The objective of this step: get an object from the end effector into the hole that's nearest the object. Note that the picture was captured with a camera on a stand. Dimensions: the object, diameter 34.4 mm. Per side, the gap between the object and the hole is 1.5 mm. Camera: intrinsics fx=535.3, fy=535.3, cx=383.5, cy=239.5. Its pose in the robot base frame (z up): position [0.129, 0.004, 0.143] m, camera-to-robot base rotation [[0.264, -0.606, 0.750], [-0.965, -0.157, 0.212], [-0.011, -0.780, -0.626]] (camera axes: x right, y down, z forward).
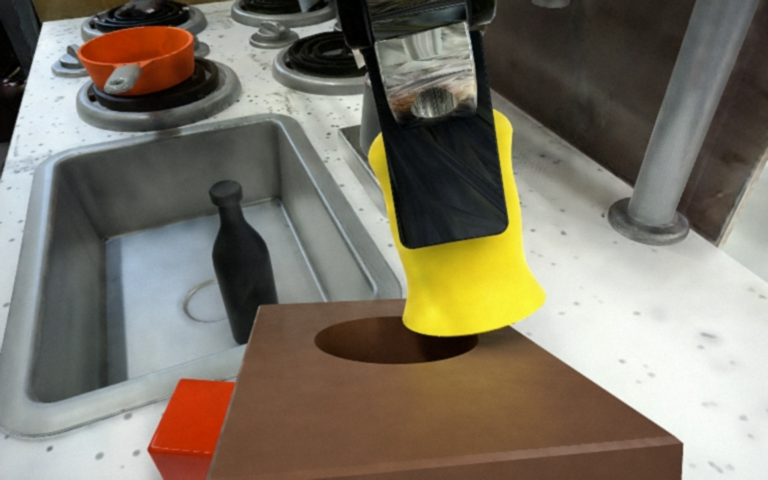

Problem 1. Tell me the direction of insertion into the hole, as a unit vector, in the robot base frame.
[-0.52, -0.14, -0.84]
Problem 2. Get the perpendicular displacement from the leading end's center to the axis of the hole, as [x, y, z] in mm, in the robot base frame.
[-10.5, 16.5, 3.7]
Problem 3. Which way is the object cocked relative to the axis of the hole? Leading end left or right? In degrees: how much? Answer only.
Right, 12°
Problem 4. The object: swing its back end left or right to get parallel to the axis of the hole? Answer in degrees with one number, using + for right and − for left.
12
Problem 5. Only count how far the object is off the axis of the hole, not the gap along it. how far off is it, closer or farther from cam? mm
farther, 8.5 mm
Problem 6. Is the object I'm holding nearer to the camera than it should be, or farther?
It's farther than it should be.
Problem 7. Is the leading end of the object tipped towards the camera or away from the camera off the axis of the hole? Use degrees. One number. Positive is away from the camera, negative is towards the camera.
7
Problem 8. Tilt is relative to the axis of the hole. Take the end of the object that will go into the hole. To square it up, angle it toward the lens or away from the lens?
Toward the lens
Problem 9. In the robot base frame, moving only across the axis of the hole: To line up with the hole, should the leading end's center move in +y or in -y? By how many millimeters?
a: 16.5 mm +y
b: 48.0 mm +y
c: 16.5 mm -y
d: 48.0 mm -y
a
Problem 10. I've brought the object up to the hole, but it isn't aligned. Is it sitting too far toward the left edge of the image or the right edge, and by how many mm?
The right edge, 18.0 mm
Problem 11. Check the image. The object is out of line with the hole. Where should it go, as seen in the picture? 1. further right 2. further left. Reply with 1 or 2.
2
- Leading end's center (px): (472, 306)
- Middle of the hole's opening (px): (396, 336)
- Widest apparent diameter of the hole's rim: 164 px
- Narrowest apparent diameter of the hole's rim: 48 px
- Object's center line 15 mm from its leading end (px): (460, 247)
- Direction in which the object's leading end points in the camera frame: [0.23, 0.95, 0.20]
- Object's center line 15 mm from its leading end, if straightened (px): (473, 244)
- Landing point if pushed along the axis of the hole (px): (472, 327)
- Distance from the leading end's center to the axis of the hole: 19.9 mm
